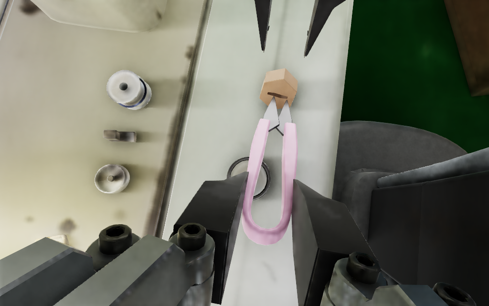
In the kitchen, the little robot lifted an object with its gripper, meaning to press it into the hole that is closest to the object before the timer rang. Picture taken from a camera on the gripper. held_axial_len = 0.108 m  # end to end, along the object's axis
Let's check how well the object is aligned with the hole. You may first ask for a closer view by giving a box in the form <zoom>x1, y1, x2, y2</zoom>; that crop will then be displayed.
<zoom>230, 70, 330, 170</zoom>
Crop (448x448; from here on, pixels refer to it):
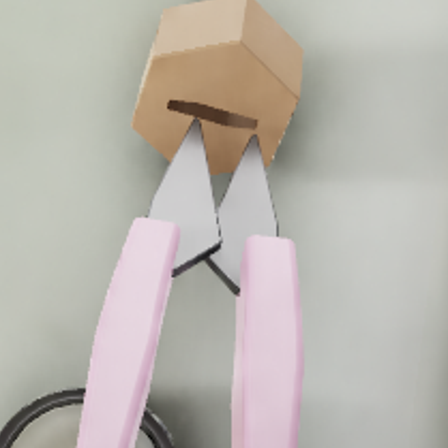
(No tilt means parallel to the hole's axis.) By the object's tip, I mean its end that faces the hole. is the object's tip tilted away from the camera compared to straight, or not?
yes
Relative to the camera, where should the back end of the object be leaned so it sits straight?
Away from the camera
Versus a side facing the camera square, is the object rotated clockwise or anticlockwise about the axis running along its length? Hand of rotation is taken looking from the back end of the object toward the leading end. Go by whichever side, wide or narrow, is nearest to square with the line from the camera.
clockwise
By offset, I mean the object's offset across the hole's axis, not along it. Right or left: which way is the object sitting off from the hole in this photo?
right
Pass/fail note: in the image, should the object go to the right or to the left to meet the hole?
To the left
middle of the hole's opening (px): [212, 114]
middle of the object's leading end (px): [225, 128]
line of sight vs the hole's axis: 35 degrees
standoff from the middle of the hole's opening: 3.2 mm
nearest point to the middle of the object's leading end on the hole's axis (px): [210, 126]
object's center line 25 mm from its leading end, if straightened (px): [209, 233]
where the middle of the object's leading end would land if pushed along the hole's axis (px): [227, 116]
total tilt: 7 degrees
